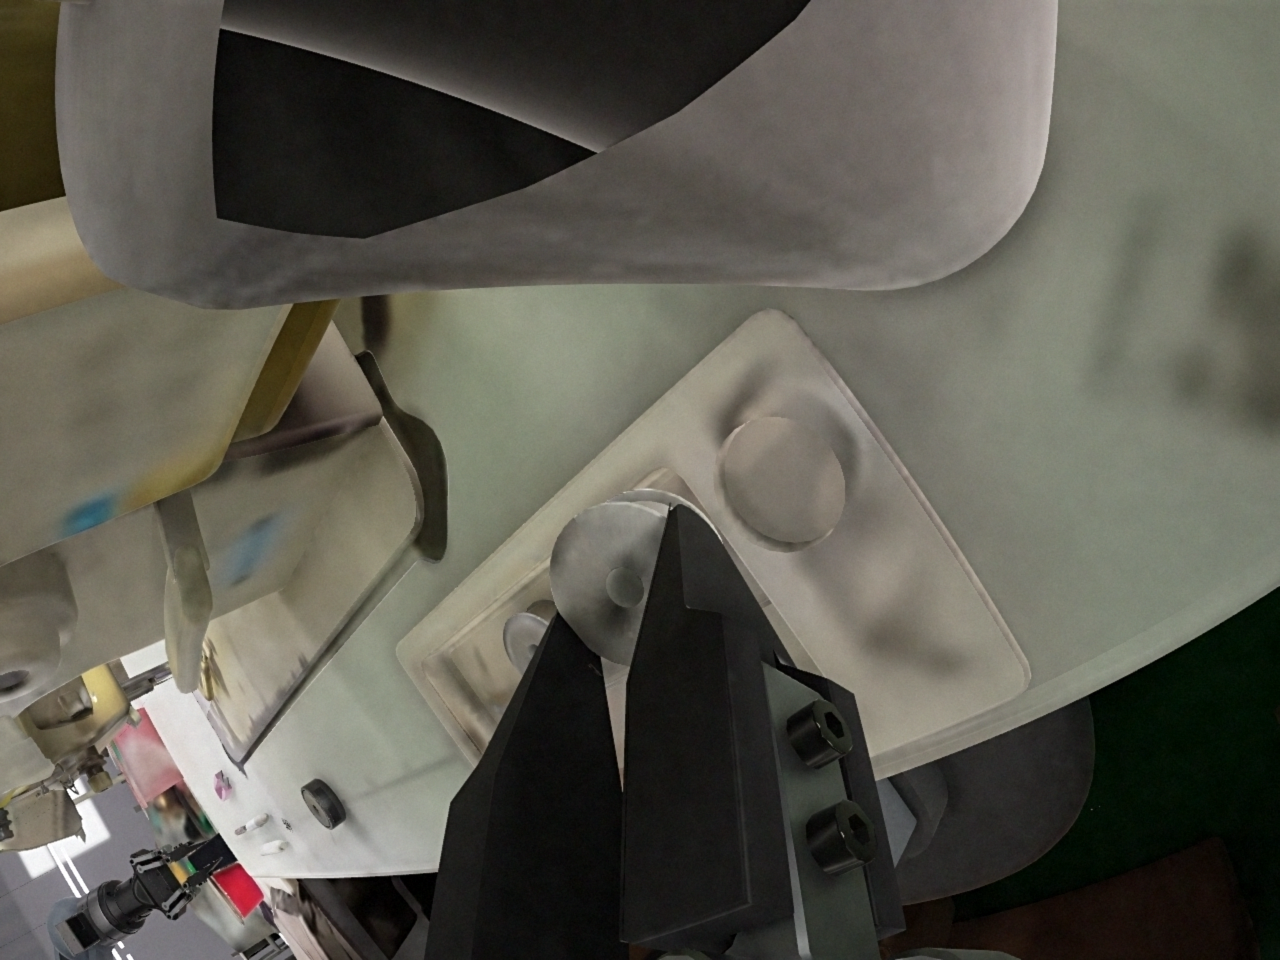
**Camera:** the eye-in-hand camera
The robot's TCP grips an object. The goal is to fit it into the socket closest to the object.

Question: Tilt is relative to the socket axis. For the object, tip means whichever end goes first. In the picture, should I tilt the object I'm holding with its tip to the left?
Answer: No
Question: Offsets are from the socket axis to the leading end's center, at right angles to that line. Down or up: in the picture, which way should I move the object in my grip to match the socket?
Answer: up
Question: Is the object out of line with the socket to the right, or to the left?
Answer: left
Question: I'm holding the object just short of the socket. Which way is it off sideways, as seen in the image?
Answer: Left.
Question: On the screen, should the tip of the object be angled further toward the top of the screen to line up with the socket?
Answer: Yes
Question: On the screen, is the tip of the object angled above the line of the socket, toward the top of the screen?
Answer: No
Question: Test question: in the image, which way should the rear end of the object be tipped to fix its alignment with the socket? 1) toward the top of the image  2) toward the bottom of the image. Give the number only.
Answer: 2
